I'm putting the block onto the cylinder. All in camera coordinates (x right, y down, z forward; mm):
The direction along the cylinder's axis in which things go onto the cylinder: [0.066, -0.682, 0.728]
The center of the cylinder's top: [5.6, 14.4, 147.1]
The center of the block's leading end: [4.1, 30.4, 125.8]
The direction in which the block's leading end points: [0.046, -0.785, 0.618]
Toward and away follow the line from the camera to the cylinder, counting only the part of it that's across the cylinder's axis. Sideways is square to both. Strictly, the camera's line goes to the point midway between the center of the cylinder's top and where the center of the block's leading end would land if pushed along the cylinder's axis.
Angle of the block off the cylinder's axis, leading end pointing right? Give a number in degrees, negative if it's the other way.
-1
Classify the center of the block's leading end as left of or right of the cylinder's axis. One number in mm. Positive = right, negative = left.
0.2
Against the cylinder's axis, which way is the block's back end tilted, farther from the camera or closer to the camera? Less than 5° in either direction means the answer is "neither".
Farther
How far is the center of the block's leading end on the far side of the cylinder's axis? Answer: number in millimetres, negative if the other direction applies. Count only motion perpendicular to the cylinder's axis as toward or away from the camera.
-2.9
